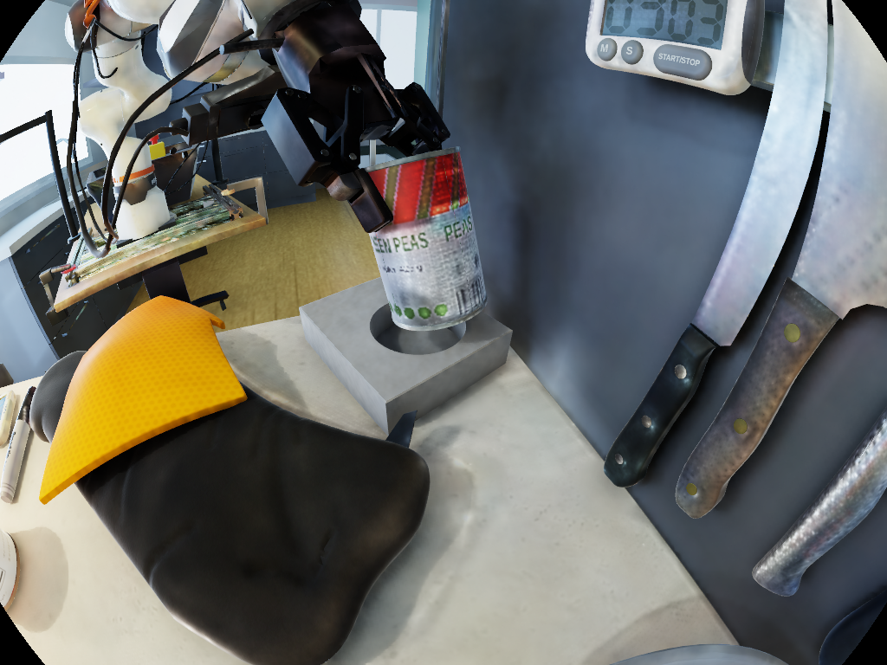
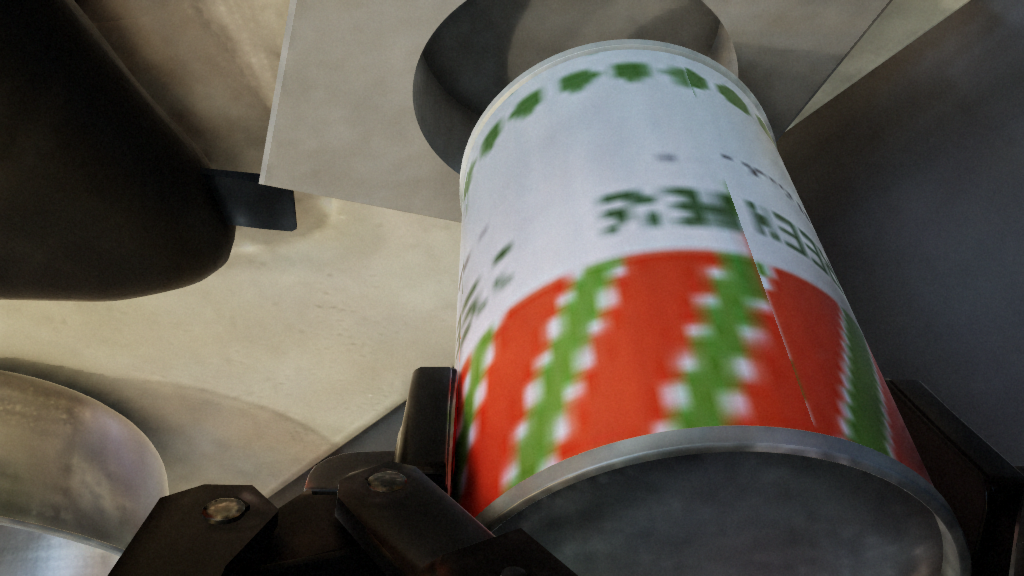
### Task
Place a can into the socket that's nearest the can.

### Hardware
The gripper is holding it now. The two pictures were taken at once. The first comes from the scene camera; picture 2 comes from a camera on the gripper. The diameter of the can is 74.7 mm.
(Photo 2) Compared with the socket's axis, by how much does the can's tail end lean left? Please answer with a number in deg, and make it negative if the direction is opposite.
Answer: -2
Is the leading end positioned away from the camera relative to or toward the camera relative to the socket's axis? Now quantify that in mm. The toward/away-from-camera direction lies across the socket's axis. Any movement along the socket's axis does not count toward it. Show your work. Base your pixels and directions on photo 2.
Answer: Photo 2: leading end at (617, 187), socket at (574, 101)
Photo 1: leading end at (439, 305), socket at (417, 323)
Let g be the gap along the axis, d the offset away from photo 2's camera, and s the offset to the right in photo 2
s ≈ 8.0 mm
In photo 2 it looks 21.0 mm out along the axis: 0.7 g + 0.71 d - 0.02 s = 21.0
In photo 1 it looks 13.3 mm out along the axis: 0.81 g - 0.24 d + 0.54 s = 13.3
Solving: g = 15.4 mm, d = 14.6 mm
Final answer: 14.6 mm away
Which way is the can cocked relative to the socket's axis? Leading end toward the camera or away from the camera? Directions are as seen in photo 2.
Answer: Away
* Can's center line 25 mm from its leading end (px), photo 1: (432, 275)
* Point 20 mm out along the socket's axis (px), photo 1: (418, 301)
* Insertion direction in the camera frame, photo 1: [-0.05, 0.79, 0.61]
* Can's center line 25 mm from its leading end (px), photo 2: (628, 249)
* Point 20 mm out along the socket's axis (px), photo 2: (579, 164)
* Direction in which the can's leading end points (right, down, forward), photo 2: [-0.01, -0.63, 0.78]
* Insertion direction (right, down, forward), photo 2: [-0.02, -0.82, 0.57]
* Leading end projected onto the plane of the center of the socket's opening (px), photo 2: (611, 139)
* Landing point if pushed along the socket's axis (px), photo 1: (438, 322)
